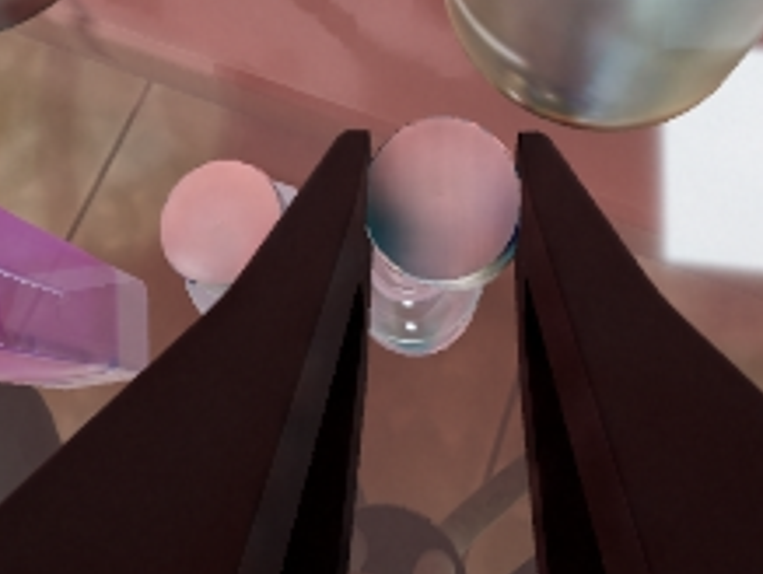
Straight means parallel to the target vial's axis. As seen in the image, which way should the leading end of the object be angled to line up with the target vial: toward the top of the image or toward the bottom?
bottom
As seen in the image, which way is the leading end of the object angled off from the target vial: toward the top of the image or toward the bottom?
top
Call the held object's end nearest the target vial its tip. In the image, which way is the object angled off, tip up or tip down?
Tip up
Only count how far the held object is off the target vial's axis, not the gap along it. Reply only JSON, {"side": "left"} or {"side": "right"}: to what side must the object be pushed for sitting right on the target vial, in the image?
{"side": "left"}
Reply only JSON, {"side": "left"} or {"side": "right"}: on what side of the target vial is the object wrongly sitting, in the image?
{"side": "right"}
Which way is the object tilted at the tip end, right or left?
Right
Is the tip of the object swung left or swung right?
It's swung right.
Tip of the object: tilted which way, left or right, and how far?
6° to the right
